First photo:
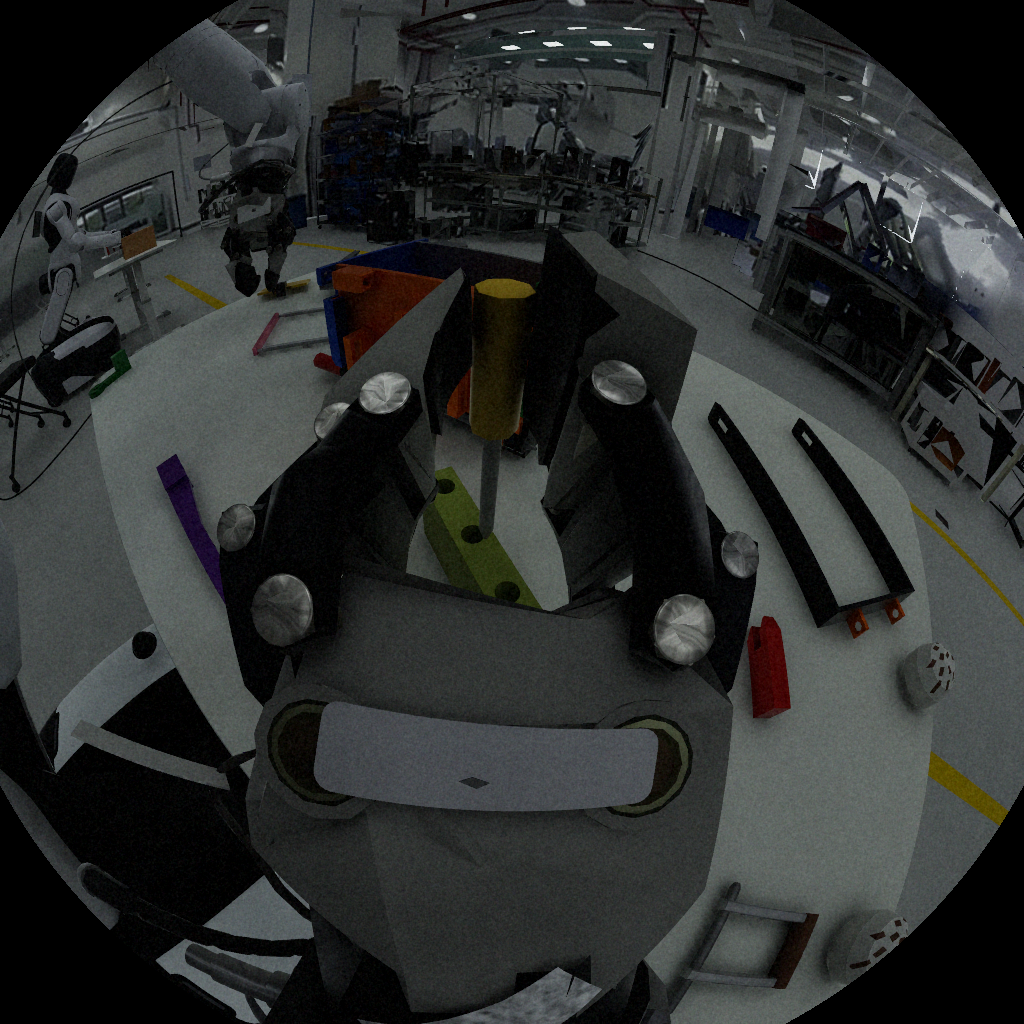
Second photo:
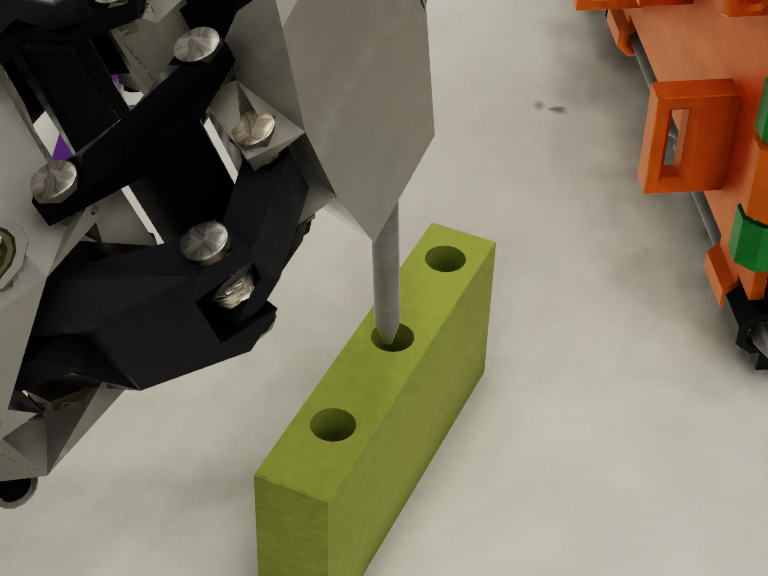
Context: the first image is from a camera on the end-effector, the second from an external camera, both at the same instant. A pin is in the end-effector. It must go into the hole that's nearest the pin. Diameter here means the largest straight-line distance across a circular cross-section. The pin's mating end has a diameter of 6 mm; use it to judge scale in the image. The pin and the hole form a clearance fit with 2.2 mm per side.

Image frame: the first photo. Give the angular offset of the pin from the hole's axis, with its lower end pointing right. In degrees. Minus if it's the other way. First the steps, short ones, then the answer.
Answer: Lower end at [485, 537]
50 mm back along its center line: [491, 449]
If it were straight, that would be at [493, 444]
The difference has a component of 1.4 px left
At about 3.1 px/mm, that's 1.4 / 3.1 = 0.5 mm
Its back end leans asin(0.5 / 50) = 1° that way, so its lower end points right
Final answer: 1

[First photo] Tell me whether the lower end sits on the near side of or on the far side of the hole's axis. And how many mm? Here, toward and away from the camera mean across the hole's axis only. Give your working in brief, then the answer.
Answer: The first photo: lower end at [485, 537], hole at [472, 534]
The second photo: lower end at [387, 342], hole at [392, 336]
Let g be the gap along the axis, d the offset away from the first photo's camera, and s the offset to the right in the first photo
s ≈ 5.6 mm
In the first photo it looks -1.2 mm out along the axis: 0.61 g + 0.79 d - 0.02 s = -1.2
In the second photo it looks -1.0 mm across the axis (right is positive): 0.78 d + 0.62 s = -1.0
Solving: g = 5.6 mm, d = -5.7 mm
Final answer: Near side, 5.7 mm

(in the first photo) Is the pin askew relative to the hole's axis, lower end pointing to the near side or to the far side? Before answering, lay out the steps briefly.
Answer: If it were straight, the pin would be seen about 37° from end-on
It's seen about 34° from end-on
Its back end leans 37 - 34 = 3° to the near side, so its lower end points to the far side
Final answer: Far side

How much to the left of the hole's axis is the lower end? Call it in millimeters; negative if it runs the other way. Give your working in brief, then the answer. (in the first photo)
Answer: Lower end at [485, 537], hole at [472, 534]
Gap along the axis ≈ 5.7 mm
Pushed straight in, it lands at [484, 545]
Its miss has a component of 12.9 px right
Scale that way ≈ 2.31 px/mm
Offset = 12.9 / 2.31 = 5.6 mm
Final answer: -5.6
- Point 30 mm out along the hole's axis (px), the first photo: [474, 486]
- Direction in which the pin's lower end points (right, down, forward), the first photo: [-0.09, 0.62, 0.78]
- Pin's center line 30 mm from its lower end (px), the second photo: [385, 243]
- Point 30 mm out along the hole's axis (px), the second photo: [396, 238]
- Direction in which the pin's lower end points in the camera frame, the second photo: [0.02, 0.74, 0.67]
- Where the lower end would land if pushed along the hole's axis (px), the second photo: [387, 359]
